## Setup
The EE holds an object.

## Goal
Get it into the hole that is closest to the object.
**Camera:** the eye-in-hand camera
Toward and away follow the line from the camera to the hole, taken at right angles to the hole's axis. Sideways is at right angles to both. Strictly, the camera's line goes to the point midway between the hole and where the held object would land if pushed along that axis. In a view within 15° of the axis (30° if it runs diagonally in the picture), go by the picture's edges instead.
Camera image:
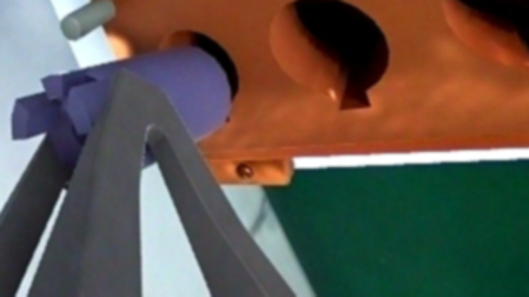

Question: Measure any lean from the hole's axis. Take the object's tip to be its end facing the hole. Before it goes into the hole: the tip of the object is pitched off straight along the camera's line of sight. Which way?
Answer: Away from the lens
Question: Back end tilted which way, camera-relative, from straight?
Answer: Toward the camera.
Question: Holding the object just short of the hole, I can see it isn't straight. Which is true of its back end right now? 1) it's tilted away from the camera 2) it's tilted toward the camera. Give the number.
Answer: 2
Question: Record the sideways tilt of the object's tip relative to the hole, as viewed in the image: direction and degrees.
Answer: Right, 14°
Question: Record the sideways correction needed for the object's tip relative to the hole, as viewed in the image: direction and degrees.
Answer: Left, 14°
